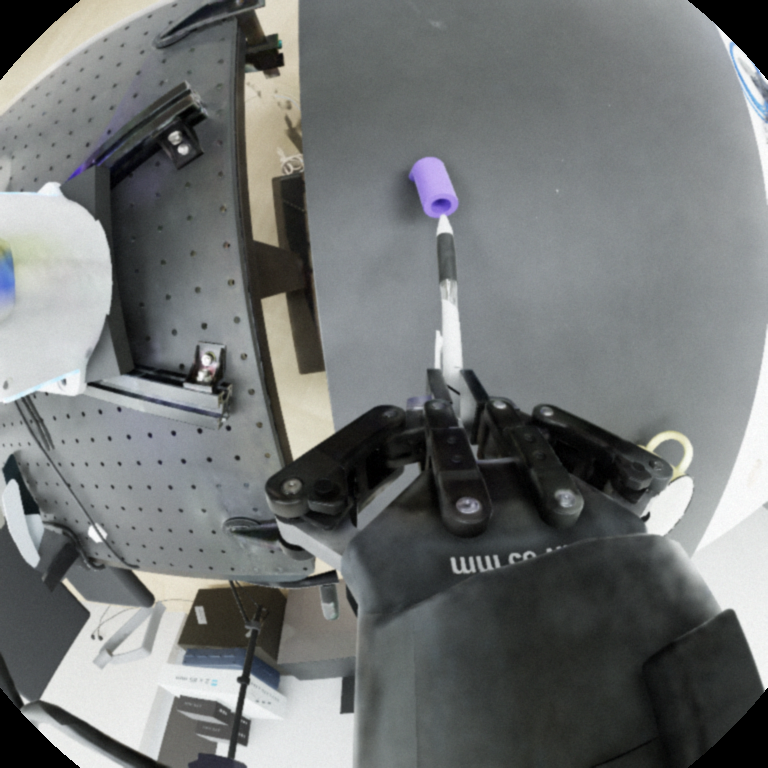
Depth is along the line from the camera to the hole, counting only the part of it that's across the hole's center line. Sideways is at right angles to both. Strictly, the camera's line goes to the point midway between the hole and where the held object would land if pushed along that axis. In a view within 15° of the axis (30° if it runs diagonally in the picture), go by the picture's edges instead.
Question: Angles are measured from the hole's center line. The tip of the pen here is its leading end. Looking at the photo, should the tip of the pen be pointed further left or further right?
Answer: It should be pointed further left.

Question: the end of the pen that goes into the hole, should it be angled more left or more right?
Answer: left

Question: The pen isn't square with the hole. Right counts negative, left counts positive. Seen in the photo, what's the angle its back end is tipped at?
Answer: 9.0°

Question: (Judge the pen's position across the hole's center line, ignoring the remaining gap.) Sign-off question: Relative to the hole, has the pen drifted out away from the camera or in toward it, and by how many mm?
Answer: Out away from the camera, 2.5 mm

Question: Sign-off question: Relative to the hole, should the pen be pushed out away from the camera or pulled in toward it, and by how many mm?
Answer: In toward the camera, 2.5 mm

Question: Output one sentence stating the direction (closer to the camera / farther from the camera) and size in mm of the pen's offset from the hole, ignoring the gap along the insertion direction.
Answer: The pen is 2.5 mm farther from the camera.
